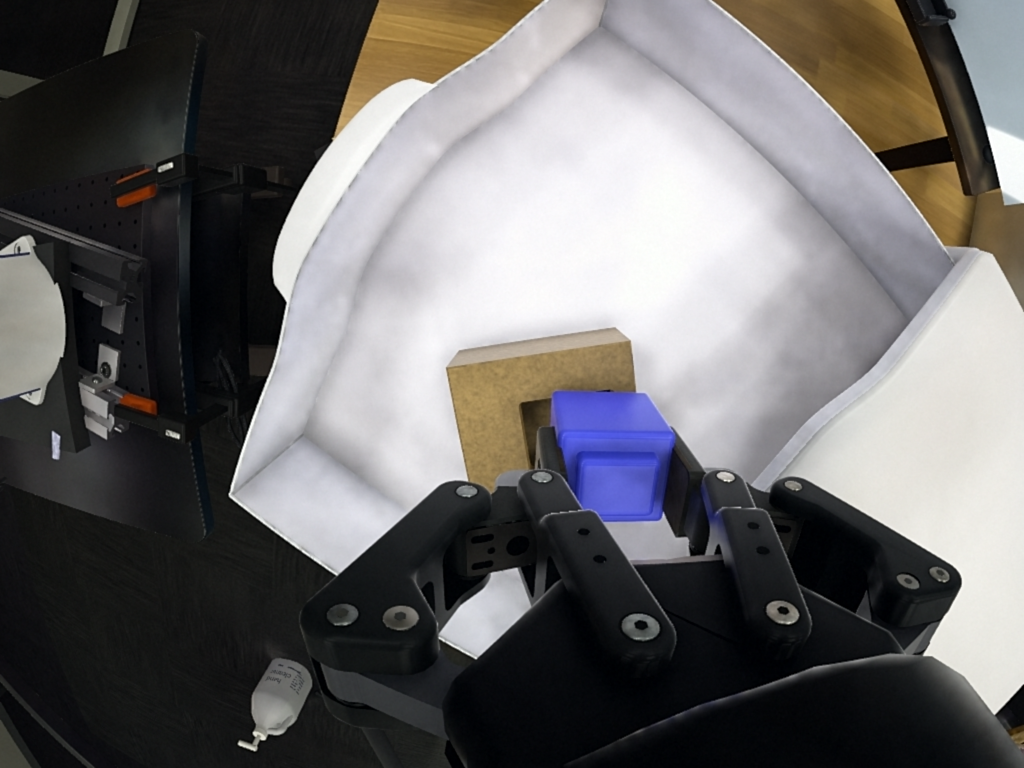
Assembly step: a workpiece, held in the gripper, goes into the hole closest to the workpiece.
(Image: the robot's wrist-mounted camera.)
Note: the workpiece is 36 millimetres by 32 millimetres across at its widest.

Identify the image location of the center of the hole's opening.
(571, 436)

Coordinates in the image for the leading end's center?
(597, 430)

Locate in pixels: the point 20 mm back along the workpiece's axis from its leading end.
(605, 453)

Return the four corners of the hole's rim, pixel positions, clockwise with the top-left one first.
(517, 402), (614, 388), (622, 467), (530, 481)

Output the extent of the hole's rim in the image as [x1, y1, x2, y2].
[517, 388, 622, 481]

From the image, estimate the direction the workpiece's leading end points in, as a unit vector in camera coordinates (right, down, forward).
[0.02, -0.31, 0.95]

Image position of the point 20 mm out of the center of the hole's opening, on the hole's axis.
(576, 456)

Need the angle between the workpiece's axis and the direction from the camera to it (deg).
24 degrees

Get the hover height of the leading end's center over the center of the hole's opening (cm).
0.31 cm

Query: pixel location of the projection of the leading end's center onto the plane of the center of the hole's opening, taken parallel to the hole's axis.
(596, 427)

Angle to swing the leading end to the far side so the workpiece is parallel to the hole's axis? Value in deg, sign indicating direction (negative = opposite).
4

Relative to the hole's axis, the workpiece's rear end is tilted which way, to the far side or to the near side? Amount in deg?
far side, 4 degrees

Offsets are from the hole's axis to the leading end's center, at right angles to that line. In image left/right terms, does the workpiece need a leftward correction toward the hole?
Yes

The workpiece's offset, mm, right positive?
10.0 mm

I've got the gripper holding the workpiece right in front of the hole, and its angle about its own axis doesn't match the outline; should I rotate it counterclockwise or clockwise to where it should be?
Rotate it 10° counterclockwise.

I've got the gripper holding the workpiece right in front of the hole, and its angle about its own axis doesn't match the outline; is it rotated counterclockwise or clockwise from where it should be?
It's rotated 10° clockwise from where it should be.
